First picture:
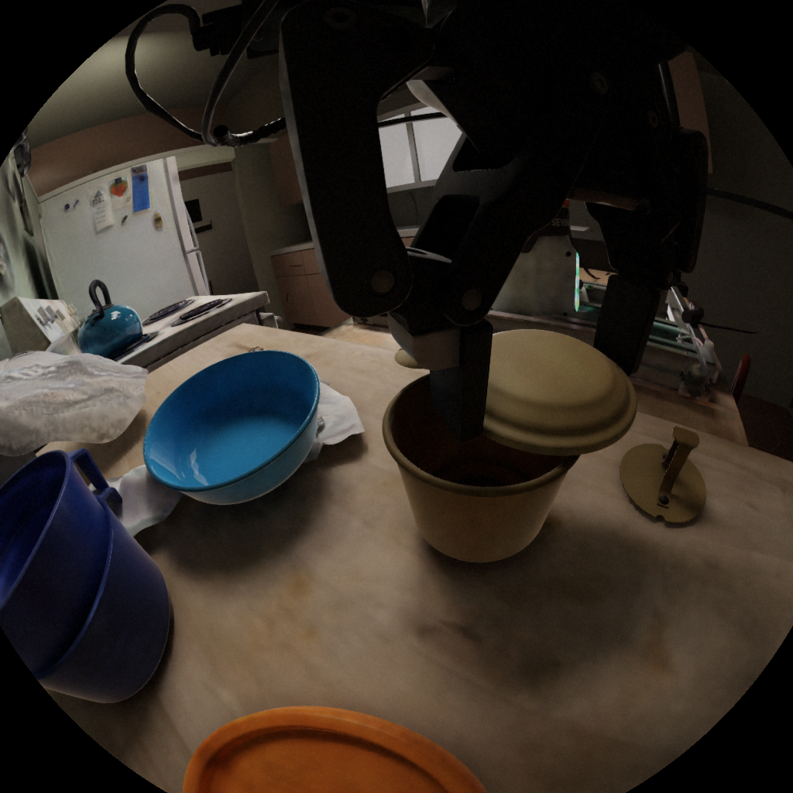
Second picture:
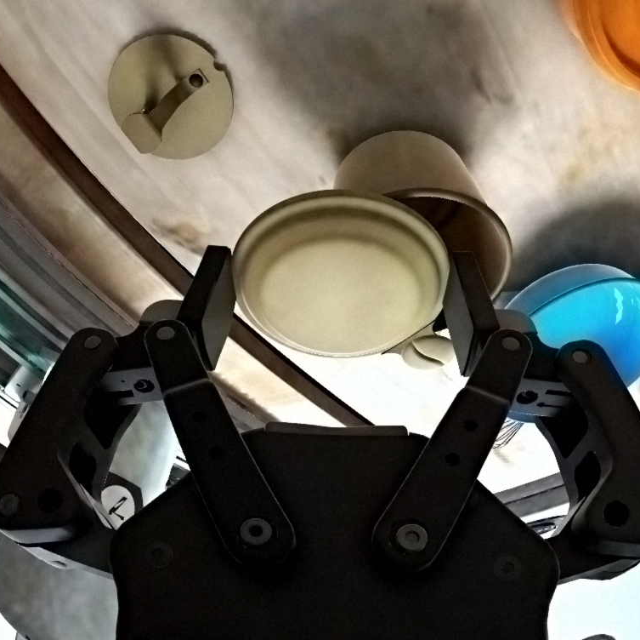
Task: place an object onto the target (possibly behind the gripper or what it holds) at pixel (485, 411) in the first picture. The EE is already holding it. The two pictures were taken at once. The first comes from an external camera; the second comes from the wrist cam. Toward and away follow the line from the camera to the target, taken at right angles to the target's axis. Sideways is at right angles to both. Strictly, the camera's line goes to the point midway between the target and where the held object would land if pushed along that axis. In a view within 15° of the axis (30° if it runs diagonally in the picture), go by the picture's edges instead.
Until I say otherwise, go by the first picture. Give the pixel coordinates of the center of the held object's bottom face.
(541, 381)
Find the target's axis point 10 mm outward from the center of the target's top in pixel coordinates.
(485, 385)
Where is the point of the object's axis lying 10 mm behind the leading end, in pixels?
(545, 357)
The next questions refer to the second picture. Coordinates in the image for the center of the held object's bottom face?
(340, 284)
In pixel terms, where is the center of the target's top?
(414, 275)
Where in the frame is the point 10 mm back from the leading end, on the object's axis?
(340, 305)
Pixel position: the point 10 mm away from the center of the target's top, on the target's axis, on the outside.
(418, 296)
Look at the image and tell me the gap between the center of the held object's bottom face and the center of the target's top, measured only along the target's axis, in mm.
3.5 mm
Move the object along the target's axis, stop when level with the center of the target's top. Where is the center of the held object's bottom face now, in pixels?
(340, 277)
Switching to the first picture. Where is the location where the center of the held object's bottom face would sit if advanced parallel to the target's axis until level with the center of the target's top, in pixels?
(540, 389)
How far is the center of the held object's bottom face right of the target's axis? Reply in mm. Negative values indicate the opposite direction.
+19.4
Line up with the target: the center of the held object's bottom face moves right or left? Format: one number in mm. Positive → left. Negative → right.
+19.4
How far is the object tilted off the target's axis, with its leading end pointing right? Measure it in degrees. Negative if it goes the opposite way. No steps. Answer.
-2
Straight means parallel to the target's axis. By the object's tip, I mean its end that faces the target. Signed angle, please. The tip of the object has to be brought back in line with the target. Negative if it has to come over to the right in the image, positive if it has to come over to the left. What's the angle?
-2°
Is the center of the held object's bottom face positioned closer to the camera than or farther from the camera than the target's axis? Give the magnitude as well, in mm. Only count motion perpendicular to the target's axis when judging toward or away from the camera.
Farther, 16.9 mm
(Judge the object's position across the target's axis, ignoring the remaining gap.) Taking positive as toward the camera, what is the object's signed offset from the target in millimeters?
-16.9 mm
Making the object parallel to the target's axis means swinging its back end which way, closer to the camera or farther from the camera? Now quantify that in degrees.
Farther, 3 degrees
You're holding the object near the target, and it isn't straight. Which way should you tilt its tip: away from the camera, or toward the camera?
toward
